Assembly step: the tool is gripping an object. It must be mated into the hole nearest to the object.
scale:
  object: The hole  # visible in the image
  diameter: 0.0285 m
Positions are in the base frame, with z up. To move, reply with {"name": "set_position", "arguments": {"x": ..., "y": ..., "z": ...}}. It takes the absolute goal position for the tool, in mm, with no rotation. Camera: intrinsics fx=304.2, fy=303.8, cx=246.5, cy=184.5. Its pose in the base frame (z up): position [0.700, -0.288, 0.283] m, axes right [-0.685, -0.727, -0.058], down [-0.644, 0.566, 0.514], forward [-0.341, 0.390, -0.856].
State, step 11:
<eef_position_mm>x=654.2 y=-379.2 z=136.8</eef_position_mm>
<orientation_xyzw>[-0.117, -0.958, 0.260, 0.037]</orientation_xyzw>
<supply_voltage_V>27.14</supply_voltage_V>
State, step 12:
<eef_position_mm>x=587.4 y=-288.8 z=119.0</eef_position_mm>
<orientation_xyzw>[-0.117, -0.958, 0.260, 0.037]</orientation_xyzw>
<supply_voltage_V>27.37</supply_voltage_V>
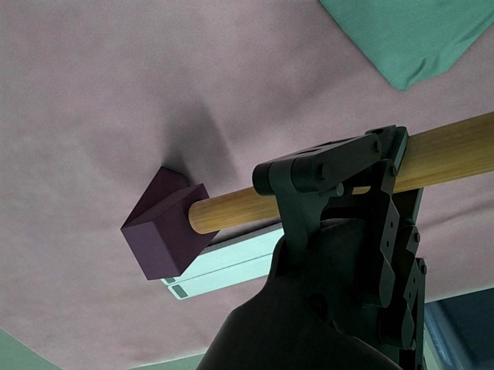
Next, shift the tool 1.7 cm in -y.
{"name": "set_position", "arguments": {"x": 587.4, "y": -305.8, "z": 119.0}}

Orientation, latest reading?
[-0.117, -0.958, 0.260, 0.037]
